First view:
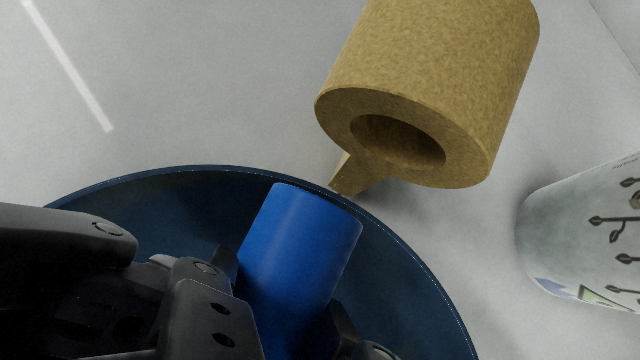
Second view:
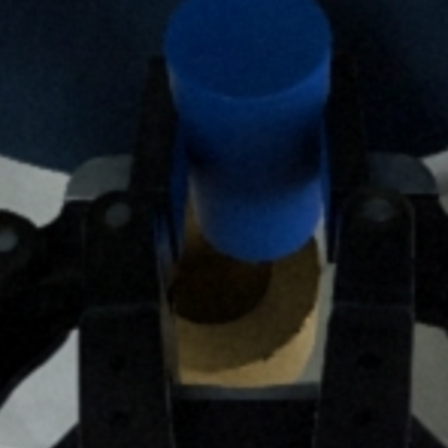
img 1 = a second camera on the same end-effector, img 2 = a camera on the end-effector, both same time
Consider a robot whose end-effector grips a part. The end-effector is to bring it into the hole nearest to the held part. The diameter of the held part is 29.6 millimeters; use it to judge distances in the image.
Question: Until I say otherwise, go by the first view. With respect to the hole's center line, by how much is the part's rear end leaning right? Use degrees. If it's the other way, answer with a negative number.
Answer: -1
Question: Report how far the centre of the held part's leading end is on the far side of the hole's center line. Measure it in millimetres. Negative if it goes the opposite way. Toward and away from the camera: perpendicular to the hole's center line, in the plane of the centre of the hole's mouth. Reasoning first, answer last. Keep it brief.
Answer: The first view: leading end at (318, 205), hole at (396, 144)
The second view: leading end at (258, 205), hole at (211, 268)
Let g be the gap along the axis, d the offset away from the first view's camera, and s the offset to the right in the first view
s ≈ -13.6 mm
In the first view it looks 25.7 mm out along the axis: 0.91 g + 0.41 d + 0.02 s = 25.7
In the second view it looks 12.1 mm out along the axis: 0.37 g + 0.93 d = 12.1
Solving: g = 27.6 mm, d = 2.0 mm
So: 2.0
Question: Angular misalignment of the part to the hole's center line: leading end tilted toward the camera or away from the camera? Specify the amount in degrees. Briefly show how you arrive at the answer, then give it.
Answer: If it were straight, the part would be seen about 77° from end-on
It's seen about 81° from end-on
Its rear end leans 81 - 77 = 4° away from the camera, so its leading end points toward the camera
So: Toward, 4°
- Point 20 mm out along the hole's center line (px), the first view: (371, 200)
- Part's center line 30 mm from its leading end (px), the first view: (272, 299)
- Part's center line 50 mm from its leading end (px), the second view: (249, 71)
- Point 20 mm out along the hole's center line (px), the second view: (205, 237)
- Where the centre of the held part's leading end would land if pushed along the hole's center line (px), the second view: (261, 251)
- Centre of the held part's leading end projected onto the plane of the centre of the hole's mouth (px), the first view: (355, 128)
